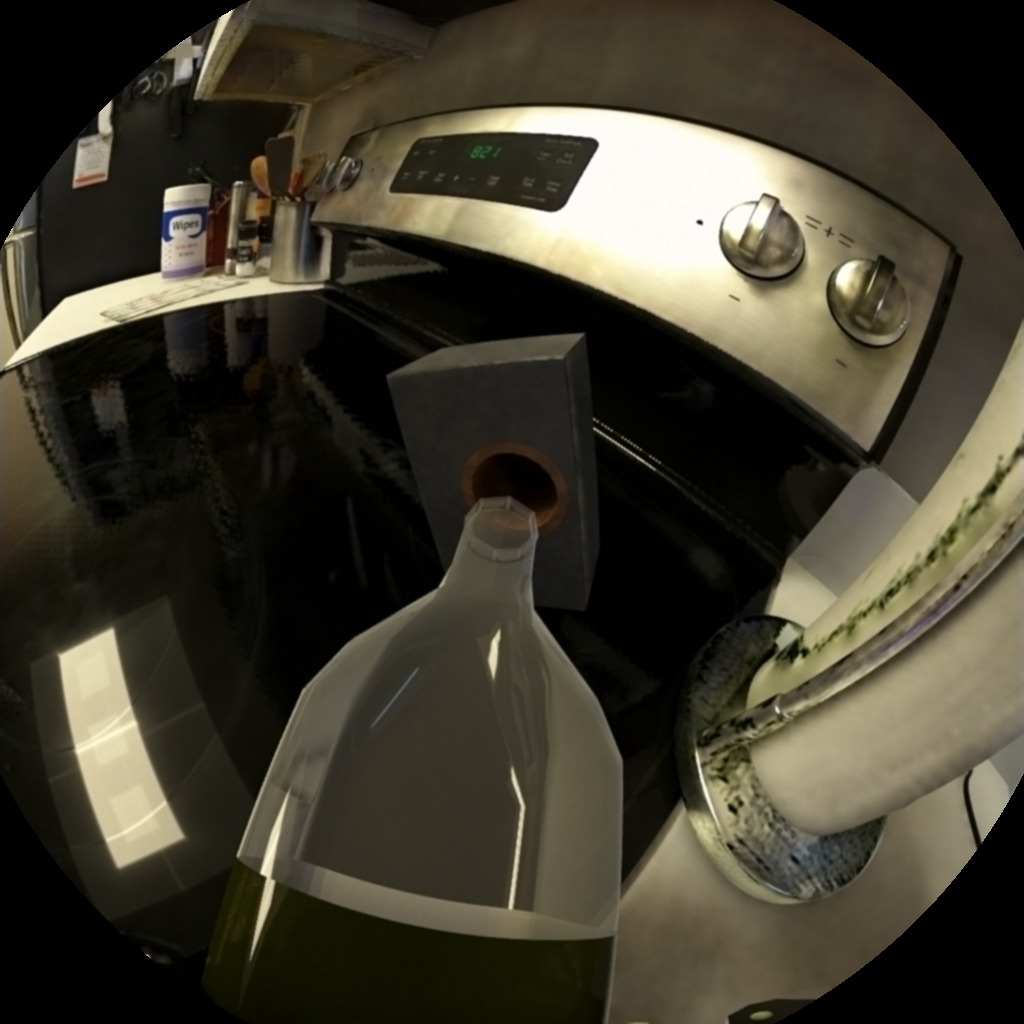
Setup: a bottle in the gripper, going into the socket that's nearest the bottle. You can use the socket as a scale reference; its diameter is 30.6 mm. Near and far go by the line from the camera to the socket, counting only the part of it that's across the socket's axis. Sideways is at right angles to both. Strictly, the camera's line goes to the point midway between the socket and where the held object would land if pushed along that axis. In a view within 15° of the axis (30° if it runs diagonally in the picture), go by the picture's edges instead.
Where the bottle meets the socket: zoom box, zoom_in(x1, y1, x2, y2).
zoom_in(290, 320, 720, 750)
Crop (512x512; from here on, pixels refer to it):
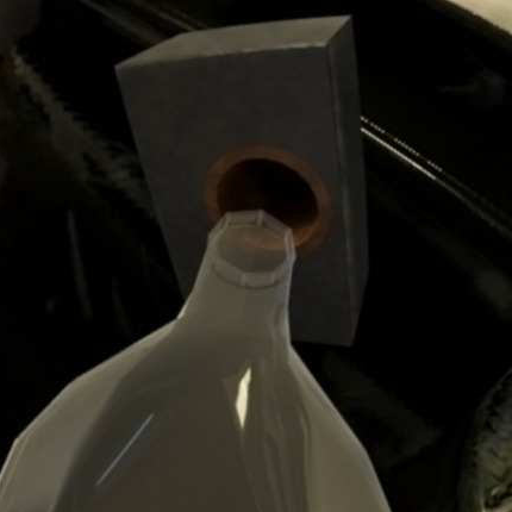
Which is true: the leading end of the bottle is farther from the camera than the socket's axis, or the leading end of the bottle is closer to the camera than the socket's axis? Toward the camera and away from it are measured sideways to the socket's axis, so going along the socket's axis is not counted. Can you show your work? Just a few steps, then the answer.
Leading end at (252, 244), socket at (265, 206)
Gap along the axis ≈ 6.5 mm
Pushed straight in, it lands at (259, 232)
Its miss has a component of 25.7 px farther from the camera
Scale that way ≈ 2.71 px/mm
Offset = 25.7 / 2.71 = 9.5 mm
Answer: farther
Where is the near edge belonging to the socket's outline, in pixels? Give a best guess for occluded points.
(288, 165)
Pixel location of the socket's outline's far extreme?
(246, 242)
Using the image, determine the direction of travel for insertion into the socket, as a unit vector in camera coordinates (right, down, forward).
[0.30, -0.55, 0.78]
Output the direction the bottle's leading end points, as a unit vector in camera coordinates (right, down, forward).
[0.12, -0.60, 0.79]
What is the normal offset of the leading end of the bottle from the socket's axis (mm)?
9.7 mm
